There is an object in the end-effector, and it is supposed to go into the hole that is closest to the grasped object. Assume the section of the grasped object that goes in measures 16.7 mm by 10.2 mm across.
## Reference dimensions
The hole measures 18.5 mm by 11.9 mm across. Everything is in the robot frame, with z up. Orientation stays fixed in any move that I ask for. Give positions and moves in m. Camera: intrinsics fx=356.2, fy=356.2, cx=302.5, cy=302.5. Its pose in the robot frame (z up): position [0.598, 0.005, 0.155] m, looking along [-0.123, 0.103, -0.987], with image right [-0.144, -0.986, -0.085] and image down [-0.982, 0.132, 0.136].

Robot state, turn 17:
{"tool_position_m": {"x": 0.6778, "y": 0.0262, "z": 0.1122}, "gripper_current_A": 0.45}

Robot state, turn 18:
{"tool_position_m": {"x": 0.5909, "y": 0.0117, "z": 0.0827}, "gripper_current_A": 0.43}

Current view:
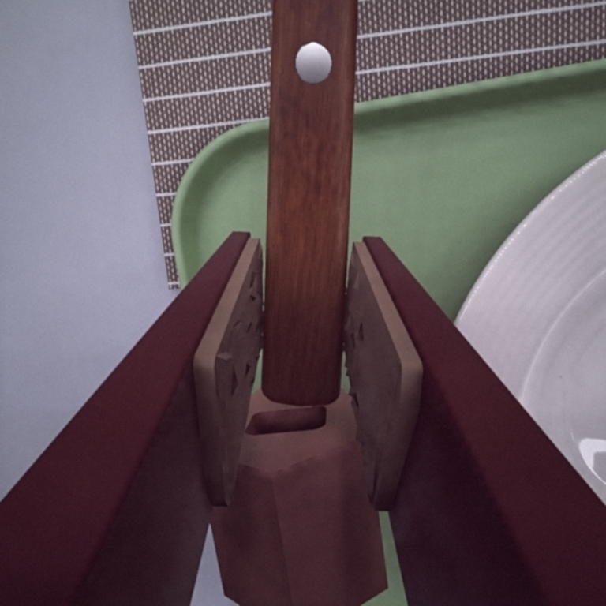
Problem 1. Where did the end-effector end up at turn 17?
{"x": 0.6778, "y": 0.0262, "z": 0.1122}
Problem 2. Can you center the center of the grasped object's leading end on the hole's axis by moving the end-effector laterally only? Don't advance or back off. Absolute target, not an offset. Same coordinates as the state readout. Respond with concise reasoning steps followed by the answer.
Now at {"x": 0.5909, "y": 0.0117, "z": 0.0827}
Move by {"x": 0.0000, "y": 0.0046, "z": -0.0038}
x: 0.5909 + 0.0000 = 0.5909
y: 0.0117 + 0.0046 = 0.0163
z: 0.0827 - 0.0038 = 0.0789
Answer: {"x": 0.5909, "y": 0.0163, "z": 0.0789}
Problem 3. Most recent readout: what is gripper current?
0.43 A
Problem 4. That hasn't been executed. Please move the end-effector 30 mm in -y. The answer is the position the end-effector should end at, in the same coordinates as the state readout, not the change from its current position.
{"x": 0.5909, "y": -0.0183, "z": 0.0827}
